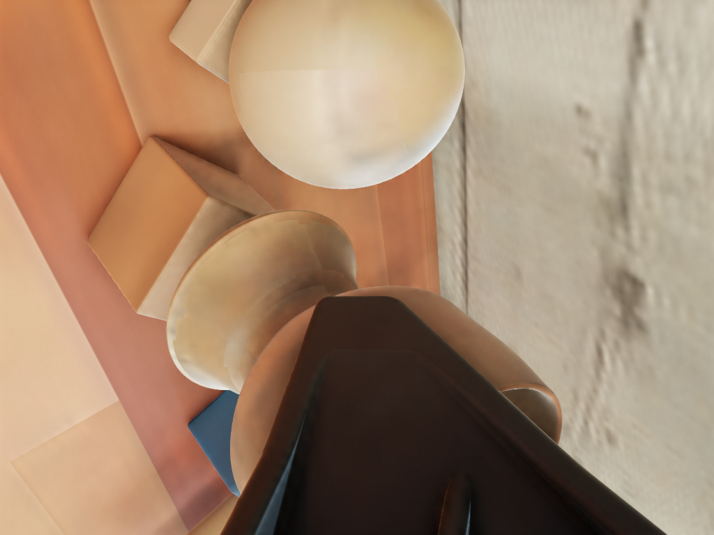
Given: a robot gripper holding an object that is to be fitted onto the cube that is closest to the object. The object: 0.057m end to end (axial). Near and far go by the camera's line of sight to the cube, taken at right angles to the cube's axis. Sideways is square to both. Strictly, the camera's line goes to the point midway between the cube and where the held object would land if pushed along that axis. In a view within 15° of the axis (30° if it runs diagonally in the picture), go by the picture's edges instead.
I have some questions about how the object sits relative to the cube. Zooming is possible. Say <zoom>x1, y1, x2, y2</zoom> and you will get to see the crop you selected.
<zoom>20, 80, 440, 500</zoom>
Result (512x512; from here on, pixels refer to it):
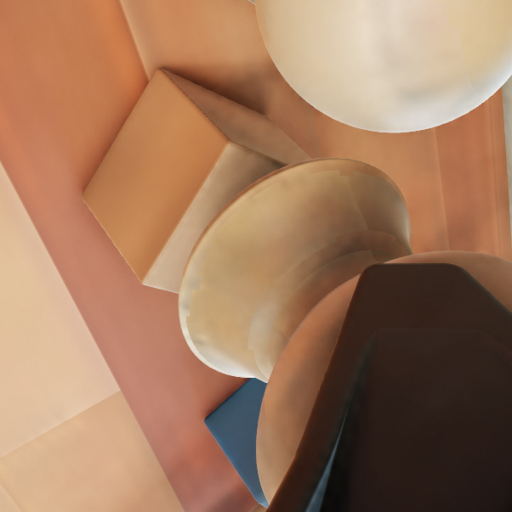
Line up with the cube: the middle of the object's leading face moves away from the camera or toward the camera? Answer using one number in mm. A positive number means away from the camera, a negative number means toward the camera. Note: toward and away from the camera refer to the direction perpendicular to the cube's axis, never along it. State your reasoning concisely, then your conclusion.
Leading end at (295, 266), cube at (247, 235)
Gap along the axis ≈ 18.4 mm
Pushed straight on, it lands at (242, 207)
Its miss has a component of 24.2 px toward the camera
Scale that way ≈ 4.19 px/mm
Offset = 24.2 / 4.19 = 5.8 mm
Answer: +5.8
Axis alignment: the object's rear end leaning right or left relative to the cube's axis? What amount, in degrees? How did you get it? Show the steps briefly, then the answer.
Leading end at (295, 266)
10 mm back along its center line: (326, 301)
If it were straight, that would be at (327, 301)
The difference has a component of 0.5 px left
At about 6.56 px/mm, that's 0.5 / 6.56 = 0.1 mm
Its rear end leans asin(0.1 / 10) = 1° that way, so its leading end points right
Answer: Left, 1°
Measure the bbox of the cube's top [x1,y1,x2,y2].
[139, 140, 345, 317]
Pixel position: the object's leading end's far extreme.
(347, 326)
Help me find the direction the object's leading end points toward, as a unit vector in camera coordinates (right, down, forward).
[-0.56, -0.53, 0.64]
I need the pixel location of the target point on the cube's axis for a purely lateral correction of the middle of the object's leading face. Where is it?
(298, 294)
